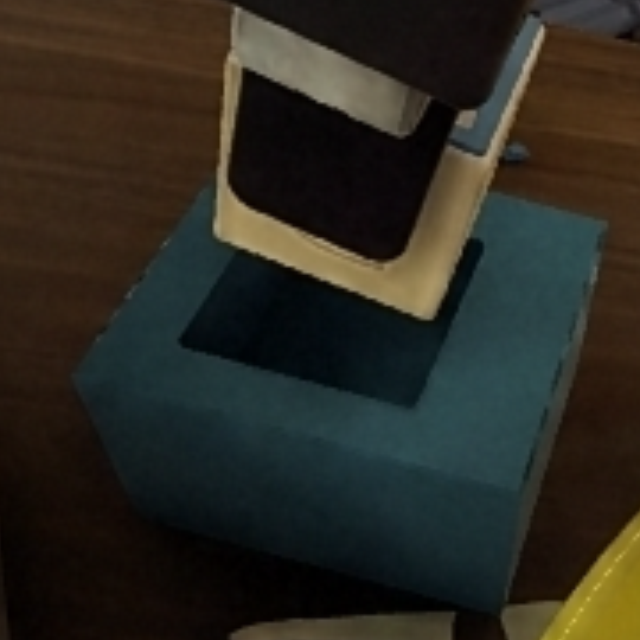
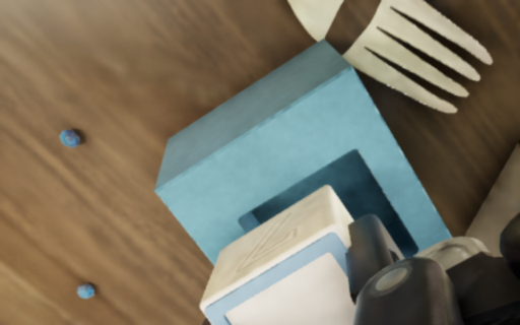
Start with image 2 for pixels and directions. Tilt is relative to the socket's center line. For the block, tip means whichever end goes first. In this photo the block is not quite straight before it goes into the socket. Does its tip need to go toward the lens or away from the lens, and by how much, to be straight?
Toward the lens, 11°

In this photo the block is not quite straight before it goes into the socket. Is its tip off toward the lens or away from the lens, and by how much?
Away from the lens, 11°

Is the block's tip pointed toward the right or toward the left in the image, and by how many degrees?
Toward the right, 4°

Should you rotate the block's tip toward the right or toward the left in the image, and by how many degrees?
Toward the left, 4°

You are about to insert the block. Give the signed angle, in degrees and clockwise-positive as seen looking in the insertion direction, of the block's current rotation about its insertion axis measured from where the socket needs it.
-2°

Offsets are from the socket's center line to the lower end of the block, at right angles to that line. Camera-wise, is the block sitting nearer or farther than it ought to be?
farther

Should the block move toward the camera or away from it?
toward

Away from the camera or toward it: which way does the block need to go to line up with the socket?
toward

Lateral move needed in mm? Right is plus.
7.3 mm
